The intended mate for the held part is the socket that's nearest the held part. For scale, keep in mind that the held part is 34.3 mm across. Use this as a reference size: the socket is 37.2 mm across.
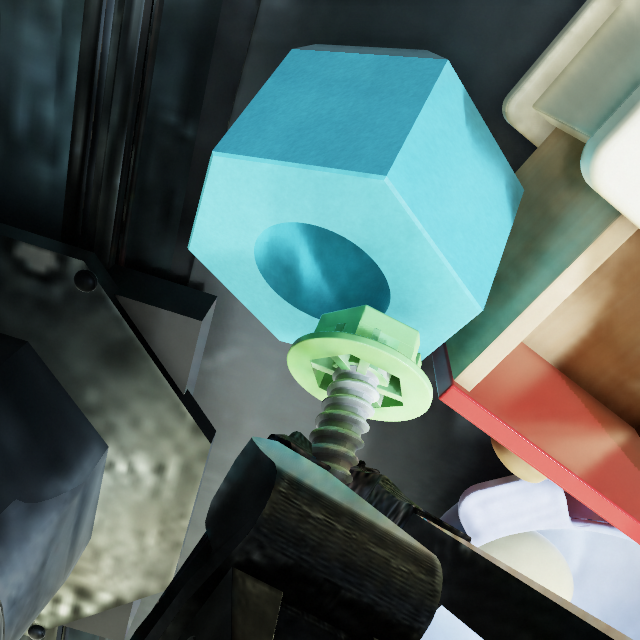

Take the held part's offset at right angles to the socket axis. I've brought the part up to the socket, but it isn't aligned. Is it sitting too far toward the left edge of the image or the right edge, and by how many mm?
The right edge, 18.0 mm
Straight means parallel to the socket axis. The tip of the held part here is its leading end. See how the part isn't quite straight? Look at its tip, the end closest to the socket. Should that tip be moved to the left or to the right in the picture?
Right
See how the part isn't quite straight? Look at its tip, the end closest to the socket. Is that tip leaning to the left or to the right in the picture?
Left
